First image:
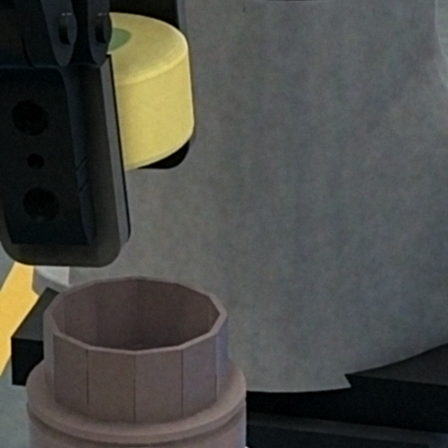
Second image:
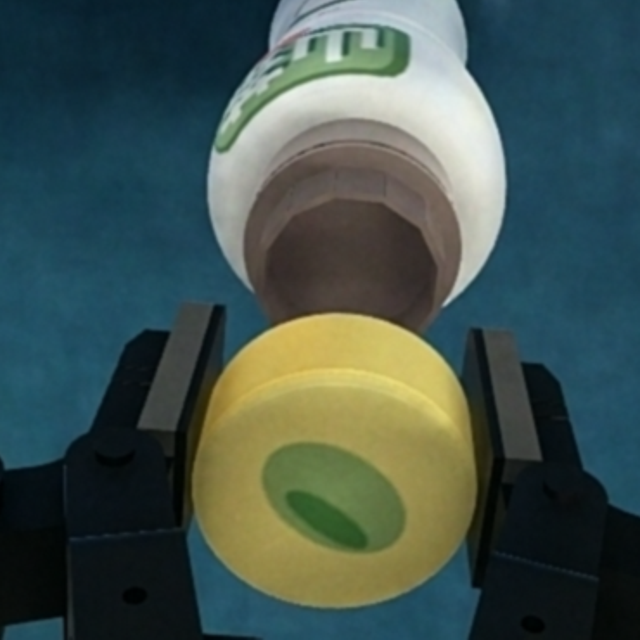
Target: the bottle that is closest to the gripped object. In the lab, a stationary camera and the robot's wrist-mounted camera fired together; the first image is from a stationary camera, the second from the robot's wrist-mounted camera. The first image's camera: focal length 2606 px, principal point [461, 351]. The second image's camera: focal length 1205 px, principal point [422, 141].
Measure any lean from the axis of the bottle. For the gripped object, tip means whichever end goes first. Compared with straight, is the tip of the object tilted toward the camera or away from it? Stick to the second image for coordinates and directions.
The tip is tilted 4.3° toward the camera.

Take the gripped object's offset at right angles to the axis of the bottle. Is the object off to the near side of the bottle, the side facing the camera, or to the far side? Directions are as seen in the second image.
far

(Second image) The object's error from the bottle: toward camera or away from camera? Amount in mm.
Away from camera, 9 mm.
